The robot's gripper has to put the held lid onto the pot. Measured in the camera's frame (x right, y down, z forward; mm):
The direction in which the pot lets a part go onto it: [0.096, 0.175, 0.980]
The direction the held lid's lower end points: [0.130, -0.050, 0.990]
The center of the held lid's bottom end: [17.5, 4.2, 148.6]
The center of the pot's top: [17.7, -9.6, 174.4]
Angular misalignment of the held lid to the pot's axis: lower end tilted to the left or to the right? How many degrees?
right, 2°

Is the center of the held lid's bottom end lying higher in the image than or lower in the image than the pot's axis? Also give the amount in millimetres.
lower, 18.1 mm

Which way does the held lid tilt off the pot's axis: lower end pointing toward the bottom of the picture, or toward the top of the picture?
up

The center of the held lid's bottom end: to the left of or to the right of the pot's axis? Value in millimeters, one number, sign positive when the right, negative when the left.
2.0
